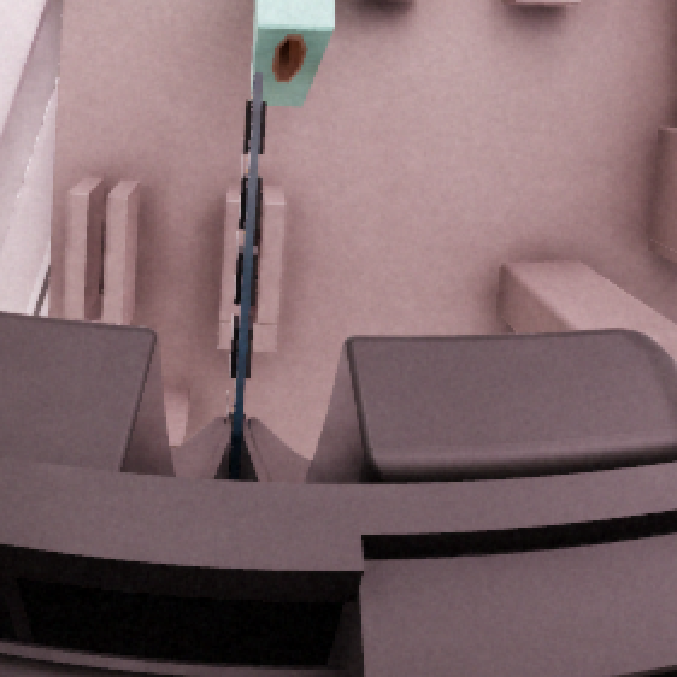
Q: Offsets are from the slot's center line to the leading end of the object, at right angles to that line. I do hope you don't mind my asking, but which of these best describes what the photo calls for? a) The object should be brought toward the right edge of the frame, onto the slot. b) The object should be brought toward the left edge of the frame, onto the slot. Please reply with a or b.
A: a
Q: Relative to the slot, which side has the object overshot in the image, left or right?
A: Left
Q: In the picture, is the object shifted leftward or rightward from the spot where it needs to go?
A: It's shifted leftward.
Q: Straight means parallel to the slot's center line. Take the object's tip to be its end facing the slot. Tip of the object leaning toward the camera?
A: Yes
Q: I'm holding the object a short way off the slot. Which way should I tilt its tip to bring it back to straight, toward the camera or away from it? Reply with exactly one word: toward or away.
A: away
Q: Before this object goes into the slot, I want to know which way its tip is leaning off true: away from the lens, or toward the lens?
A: Toward the lens
